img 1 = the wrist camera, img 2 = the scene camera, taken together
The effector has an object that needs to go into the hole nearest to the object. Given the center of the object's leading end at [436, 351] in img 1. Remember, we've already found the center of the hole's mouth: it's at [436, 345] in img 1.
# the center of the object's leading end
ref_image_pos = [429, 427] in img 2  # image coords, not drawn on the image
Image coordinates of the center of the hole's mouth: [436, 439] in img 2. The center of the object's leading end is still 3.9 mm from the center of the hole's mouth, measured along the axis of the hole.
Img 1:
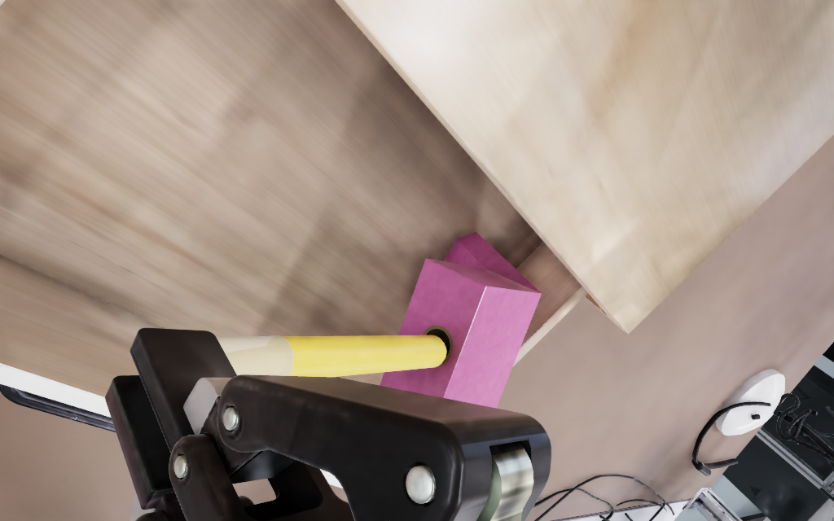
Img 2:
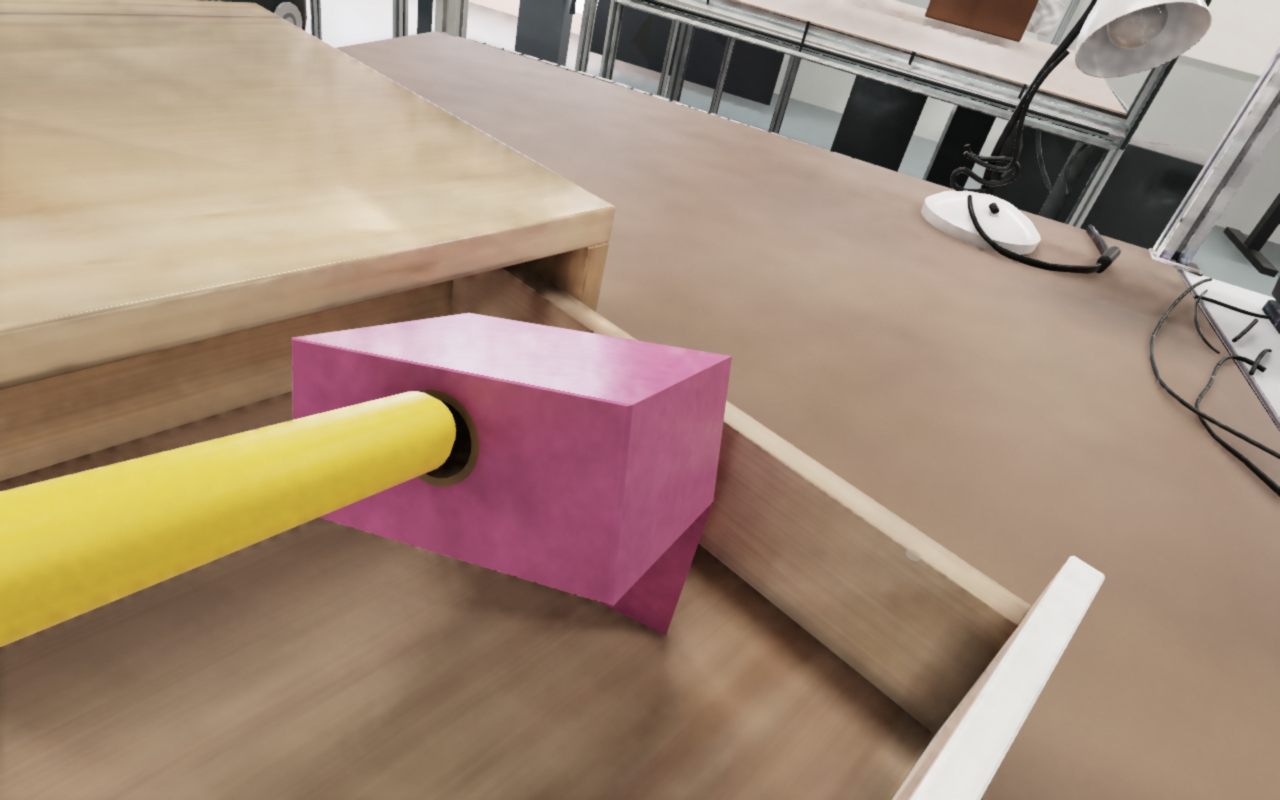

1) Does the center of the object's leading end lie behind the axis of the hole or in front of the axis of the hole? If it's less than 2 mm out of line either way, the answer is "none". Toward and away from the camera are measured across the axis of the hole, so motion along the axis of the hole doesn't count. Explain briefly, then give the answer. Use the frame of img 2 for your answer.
Img 2: leading end at [429, 427], hole at [436, 439]
Img 1: leading end at [436, 351], hole at [436, 345]
Let g be the gap along the axis, d the offset away from img 2's camera, and s the offset downward in img 2
s ≈ -2.4 mm
In img 2 it looks 0.4 mm out along the axis: 0.64 g + 0.77 d + 0.01 s = 0.4
In img 1 it looks 2.7 mm across the axis (down is positive): -1.0 d + 0.01 s = 2.7
Solving: g = 3.9 mm, d = -2.7 mm
Answer: In front
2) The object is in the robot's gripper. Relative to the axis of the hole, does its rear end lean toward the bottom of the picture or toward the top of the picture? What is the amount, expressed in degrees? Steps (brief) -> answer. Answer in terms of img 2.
Leading end at [429, 427]
50 mm back along its center line: [170, 512]
If it were straight, that would be at [169, 517]
The difference has a component of 4.0 px toward the top of the picture
At about 8.29 px/mm, that's 4.0 / 8.29 = 0.5 mm
Its rear end leans asin(0.5 / 50) = 1° that way, so its leading end points toward the bottom of the picture
Answer: Up, 1°
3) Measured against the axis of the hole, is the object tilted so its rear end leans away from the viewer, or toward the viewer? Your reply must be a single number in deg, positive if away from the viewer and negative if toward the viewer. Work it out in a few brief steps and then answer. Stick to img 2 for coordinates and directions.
Leading end at [429, 427]
50 mm back along its center line: [170, 512]
If it were straight, that would be at [169, 517]
The difference has a component of 2.4 px toward the viewer
At about 5.32 px/mm, that's 2.4 / 5.32 = 0.5 mm
Its rear end leans asin(0.5 / 50) = 1° that way, so its leading end points away from the viewer
Answer: -1
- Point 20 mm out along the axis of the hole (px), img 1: [411, 346]
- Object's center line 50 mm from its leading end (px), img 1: [366, 355]
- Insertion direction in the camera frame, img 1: [0.59, 0.10, 0.80]
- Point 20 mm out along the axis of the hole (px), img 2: [359, 467]
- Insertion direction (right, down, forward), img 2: [0.38, -0.19, 0.91]
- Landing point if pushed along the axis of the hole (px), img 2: [442, 422]
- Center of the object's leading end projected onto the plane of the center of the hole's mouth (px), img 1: [440, 351]
